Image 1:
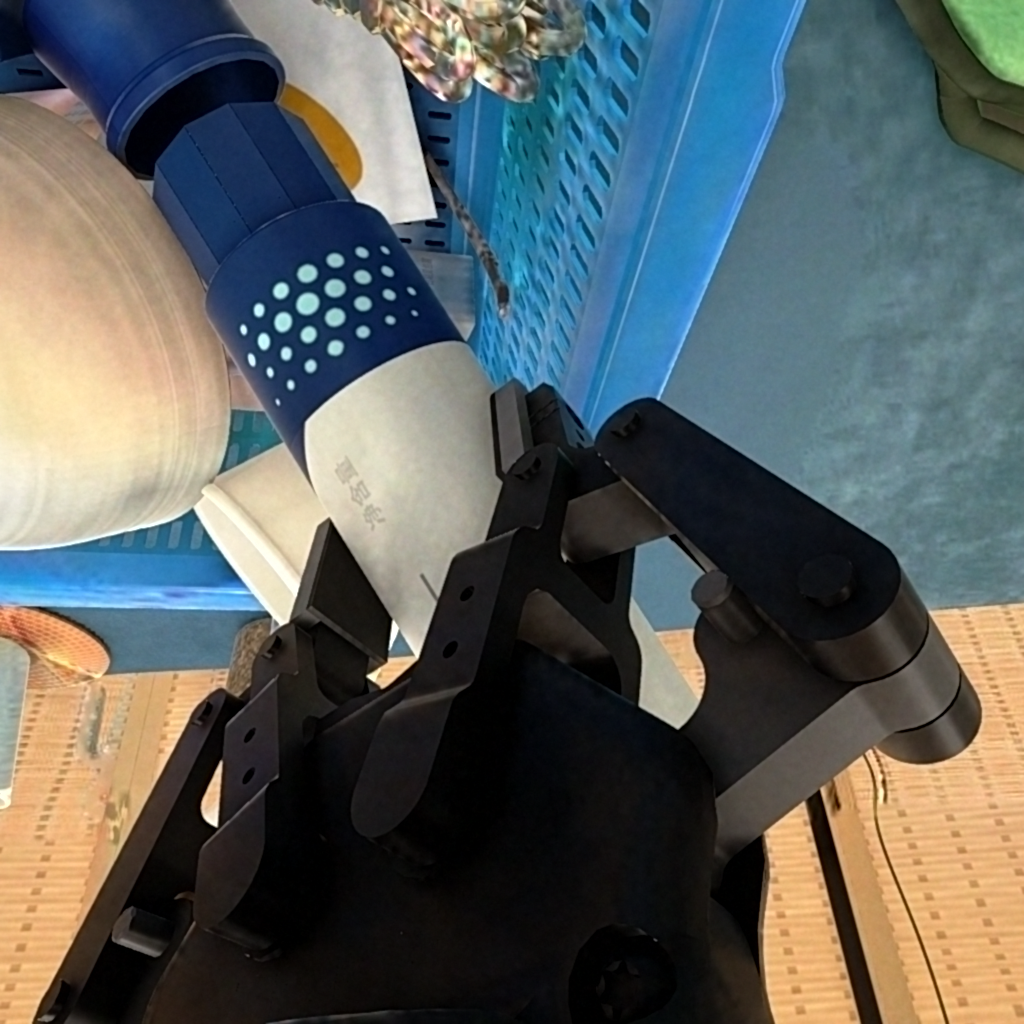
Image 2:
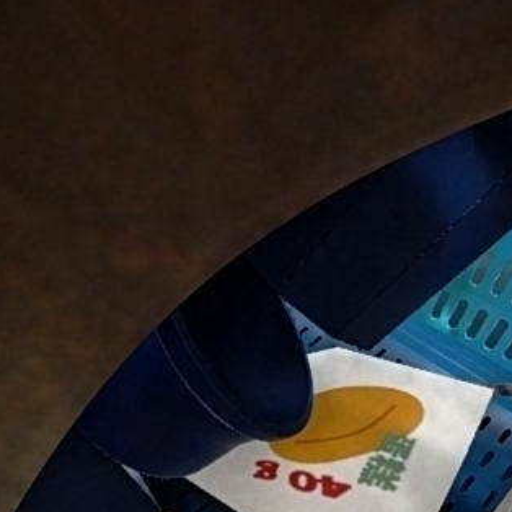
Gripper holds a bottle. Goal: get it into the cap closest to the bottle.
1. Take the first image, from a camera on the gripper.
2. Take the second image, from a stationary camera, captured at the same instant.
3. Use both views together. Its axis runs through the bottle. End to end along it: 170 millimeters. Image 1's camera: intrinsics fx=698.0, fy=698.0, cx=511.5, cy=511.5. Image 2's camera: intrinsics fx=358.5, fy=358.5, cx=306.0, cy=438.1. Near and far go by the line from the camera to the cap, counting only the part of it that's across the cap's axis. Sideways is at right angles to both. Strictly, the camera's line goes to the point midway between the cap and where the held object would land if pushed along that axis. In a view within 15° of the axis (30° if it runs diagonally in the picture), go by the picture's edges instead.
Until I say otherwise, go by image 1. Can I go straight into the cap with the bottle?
Not yet. Swing the bottle's back end 2° right and 17° farther from the camera, pivoting on its leading end. Shift the bottle 0.6 mm right and 6.2 mm farther from the camera. Then slide it straight in.
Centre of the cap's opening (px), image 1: x=204, y=121
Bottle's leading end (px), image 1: x=236, y=171
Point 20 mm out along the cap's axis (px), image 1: x=255, y=194
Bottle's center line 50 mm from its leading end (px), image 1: x=342, y=339
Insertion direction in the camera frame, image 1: [-0.55, -0.81, -0.22]
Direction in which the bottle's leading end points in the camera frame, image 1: [-0.54, -0.84, 0.07]
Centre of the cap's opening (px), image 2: x=254, y=328
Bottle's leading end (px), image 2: x=302, y=259
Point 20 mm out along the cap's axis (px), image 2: x=340, y=279
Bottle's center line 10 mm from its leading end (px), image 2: x=341, y=212
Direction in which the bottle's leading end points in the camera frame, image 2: [-0.66, 0.52, 0.54]
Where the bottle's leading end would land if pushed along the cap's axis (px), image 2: x=237, y=300
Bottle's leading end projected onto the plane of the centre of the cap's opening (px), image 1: x=195, y=113
